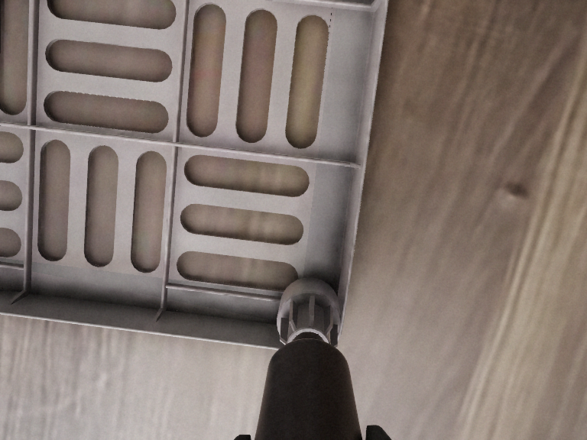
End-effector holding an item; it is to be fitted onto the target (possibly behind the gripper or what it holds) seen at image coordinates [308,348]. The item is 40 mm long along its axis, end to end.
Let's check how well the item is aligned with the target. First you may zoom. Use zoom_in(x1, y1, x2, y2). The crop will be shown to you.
zoom_in(240, 220, 460, 440)
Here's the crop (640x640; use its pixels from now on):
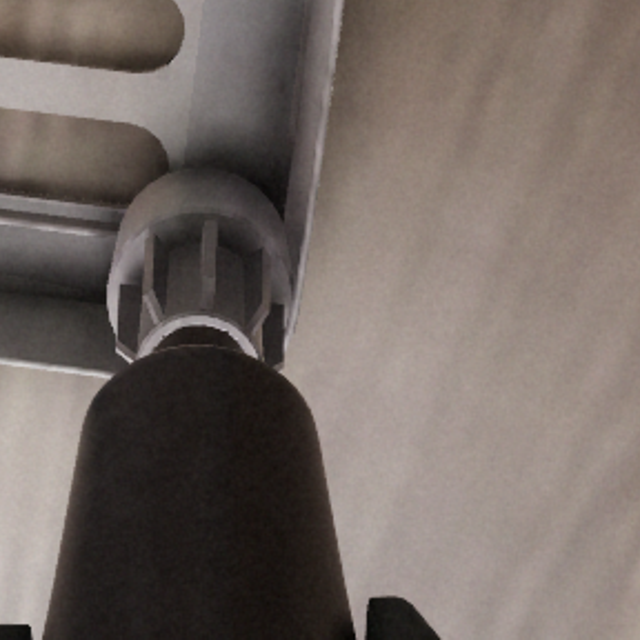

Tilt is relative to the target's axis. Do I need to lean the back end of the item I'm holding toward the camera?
Yes.

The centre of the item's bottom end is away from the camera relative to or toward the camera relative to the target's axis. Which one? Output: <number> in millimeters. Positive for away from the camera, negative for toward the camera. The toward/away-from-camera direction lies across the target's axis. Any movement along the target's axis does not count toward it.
-2.1

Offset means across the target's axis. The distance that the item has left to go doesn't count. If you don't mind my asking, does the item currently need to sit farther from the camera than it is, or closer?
farther
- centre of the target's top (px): [197, 373]
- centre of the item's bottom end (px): [199, 436]
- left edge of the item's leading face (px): [81, 433]
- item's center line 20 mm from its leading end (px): [199, 600]
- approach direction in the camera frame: [0.04, -0.14, 0.99]
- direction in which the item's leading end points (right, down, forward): [0.03, -0.36, 0.93]
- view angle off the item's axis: 39.5 degrees
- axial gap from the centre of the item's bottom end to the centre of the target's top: 18.8 mm
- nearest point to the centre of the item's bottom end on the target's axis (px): [196, 457]
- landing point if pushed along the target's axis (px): [200, 355]
